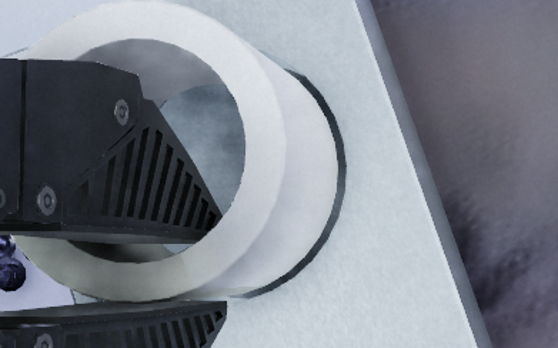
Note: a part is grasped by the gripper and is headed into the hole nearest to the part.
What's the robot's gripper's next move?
It's lined up and straight, so guide it straight in.
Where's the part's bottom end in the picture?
(216, 173)
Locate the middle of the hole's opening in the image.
(217, 172)
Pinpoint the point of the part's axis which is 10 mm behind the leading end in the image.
(201, 169)
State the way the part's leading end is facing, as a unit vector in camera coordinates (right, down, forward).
[0.05, 0.04, 1.00]
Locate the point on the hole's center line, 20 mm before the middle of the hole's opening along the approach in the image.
(186, 164)
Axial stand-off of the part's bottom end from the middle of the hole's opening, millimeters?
1 mm
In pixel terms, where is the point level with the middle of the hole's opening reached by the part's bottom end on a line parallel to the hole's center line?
(217, 173)
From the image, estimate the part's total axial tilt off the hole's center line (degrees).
0.7°
